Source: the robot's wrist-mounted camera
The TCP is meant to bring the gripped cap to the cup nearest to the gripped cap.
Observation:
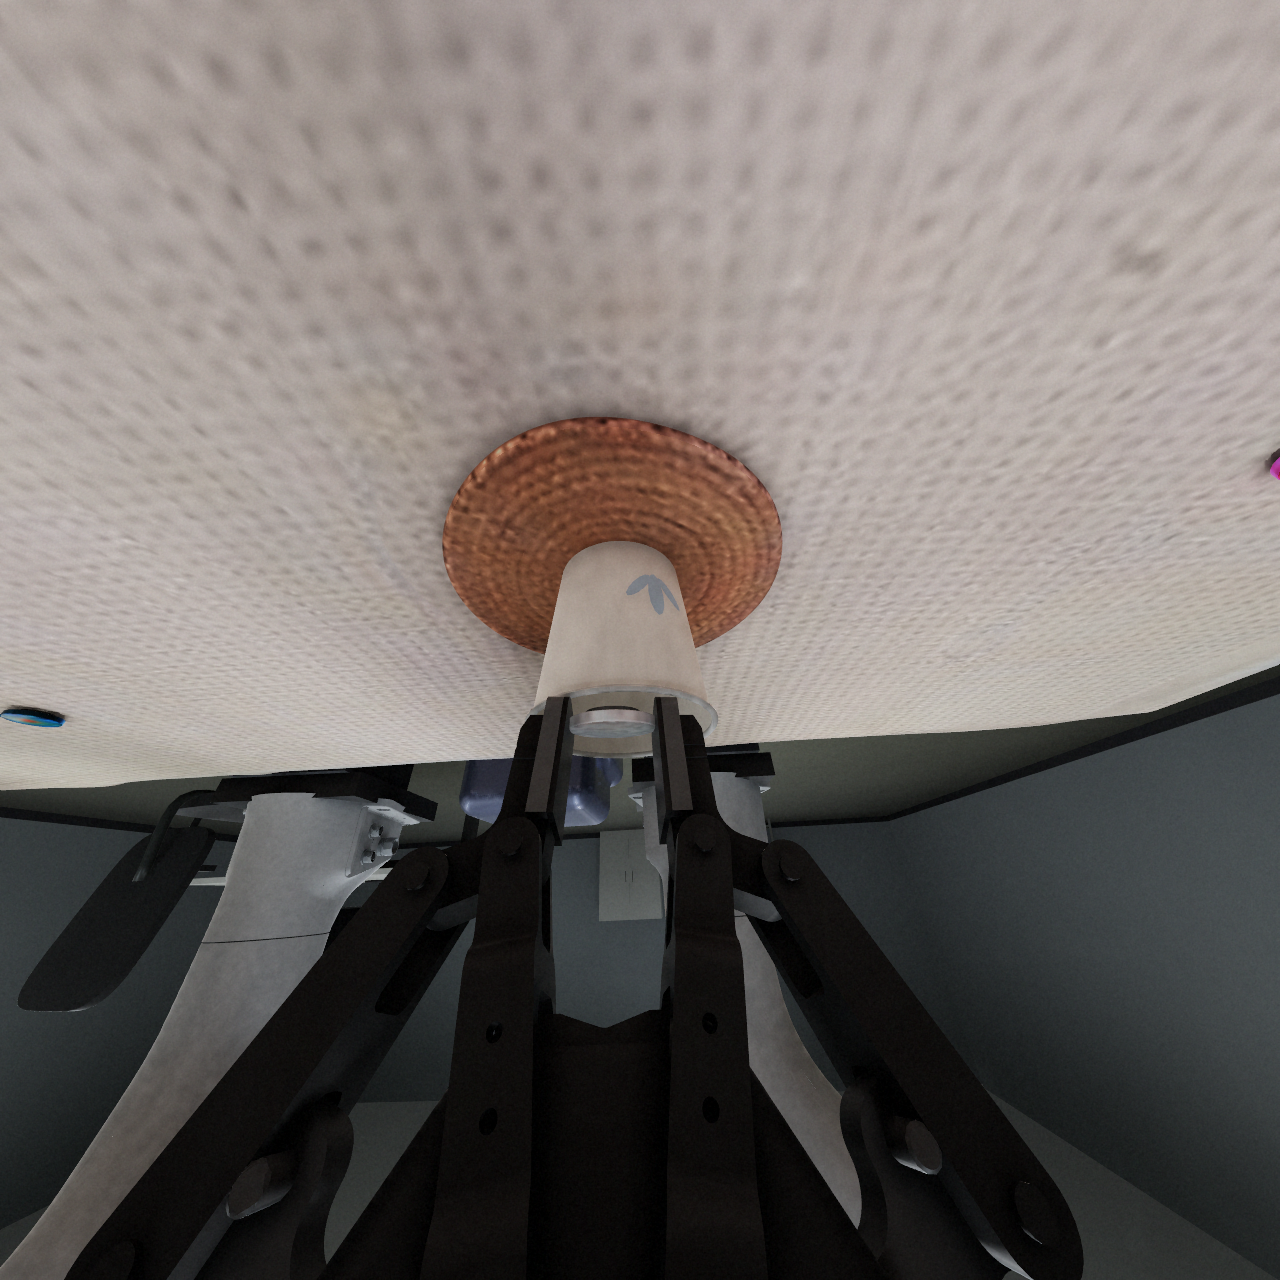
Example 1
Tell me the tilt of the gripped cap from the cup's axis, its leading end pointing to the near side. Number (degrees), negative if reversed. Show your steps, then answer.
If it were straight, the gripped cap would be seen about 67° from end-on
It's seen about 77° from end-on
Its tail end leans 77 - 67 = 10° to the far side, so its leading end points to the near side
So: 10
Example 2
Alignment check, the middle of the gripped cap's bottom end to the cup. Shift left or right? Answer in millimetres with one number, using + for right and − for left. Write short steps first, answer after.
Leading end at (612, 712), cup at (622, 731)
Gap along the axis ≈ 2.4 mm
Pushed straight in, it lands at (612, 705)
Its miss has a component of 9.5 px left
Scale that way ≈ 2.81 px/mm
Offset = 9.5 / 2.81 = 3.4 mm
So: 3.4
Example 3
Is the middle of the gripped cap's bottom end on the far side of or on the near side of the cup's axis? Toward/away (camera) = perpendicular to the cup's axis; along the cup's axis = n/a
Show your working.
Leading end at (612, 712), cup at (622, 731)
Gap along the axis ≈ 2.4 mm
Pushed straight in, it lands at (612, 705)
Its miss has a component of 25.9 px to the near side
Scale that way ≈ 1.05 px/mm
Offset = 25.9 / 1.05 = 24.7 mm
So: Near side
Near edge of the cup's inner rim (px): (623, 692)
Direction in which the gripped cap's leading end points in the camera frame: [-0.03, -0.92, 0.40]
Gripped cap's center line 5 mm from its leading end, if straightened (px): (612, 726)
